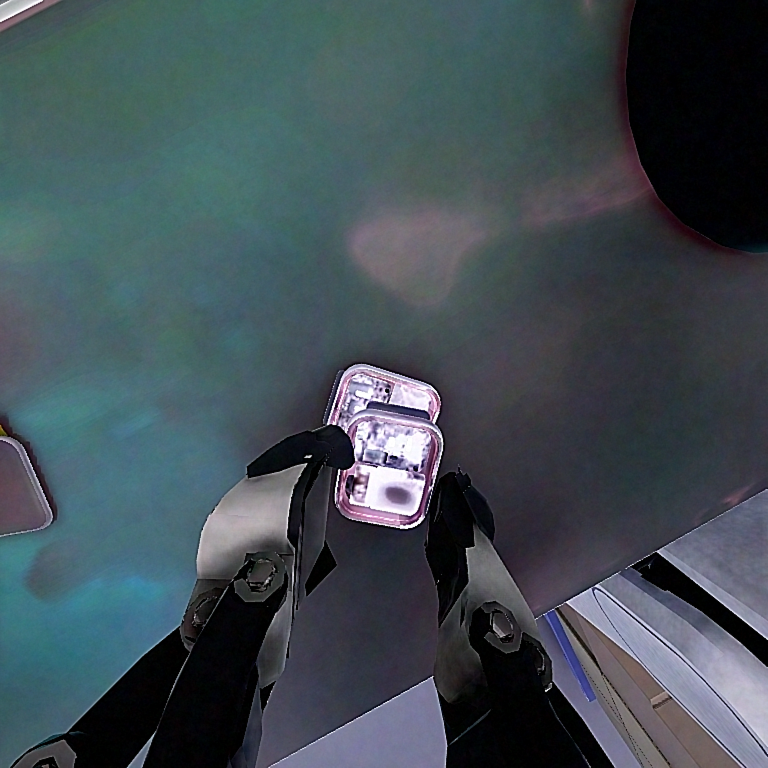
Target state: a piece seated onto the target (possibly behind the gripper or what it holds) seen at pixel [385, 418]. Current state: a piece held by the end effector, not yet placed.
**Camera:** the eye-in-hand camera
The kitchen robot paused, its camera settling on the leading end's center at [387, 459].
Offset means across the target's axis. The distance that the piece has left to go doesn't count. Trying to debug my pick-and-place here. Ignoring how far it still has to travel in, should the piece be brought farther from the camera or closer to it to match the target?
Closer

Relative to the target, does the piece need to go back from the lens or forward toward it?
Forward toward the lens, 16.2 mm.

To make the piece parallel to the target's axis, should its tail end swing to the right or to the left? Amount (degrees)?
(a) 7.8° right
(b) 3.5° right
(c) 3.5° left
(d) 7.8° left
a

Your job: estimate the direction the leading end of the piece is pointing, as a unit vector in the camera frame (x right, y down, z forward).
[0.02, -0.21, 0.98]

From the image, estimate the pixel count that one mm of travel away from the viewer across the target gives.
2.2

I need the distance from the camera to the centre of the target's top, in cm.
11.9 cm

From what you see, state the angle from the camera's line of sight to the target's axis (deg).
20.3°

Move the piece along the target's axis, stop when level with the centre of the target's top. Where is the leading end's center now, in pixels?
[386, 455]

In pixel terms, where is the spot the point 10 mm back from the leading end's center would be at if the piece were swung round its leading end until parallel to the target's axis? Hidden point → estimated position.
[391, 471]
